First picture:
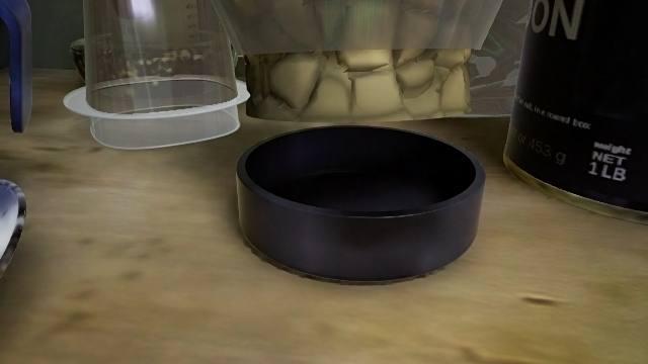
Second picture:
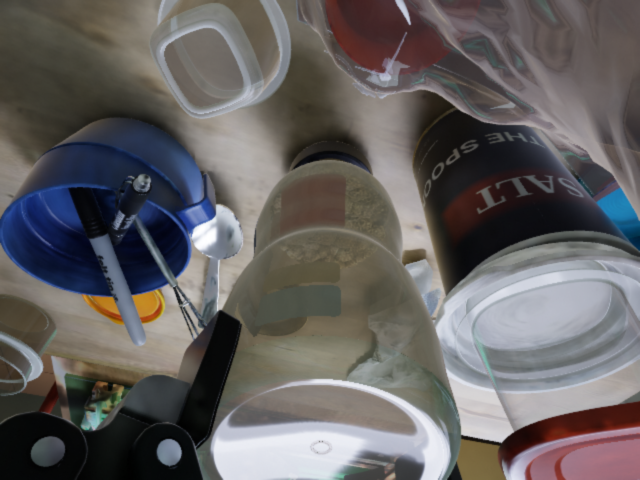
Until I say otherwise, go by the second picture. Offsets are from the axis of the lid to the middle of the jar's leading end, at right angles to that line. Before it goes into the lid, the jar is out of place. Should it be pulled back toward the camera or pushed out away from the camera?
Pushed out
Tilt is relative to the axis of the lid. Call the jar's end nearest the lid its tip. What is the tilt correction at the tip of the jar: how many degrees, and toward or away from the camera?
11° toward the camera
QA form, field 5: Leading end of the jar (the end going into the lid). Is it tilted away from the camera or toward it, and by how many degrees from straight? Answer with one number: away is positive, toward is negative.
11°
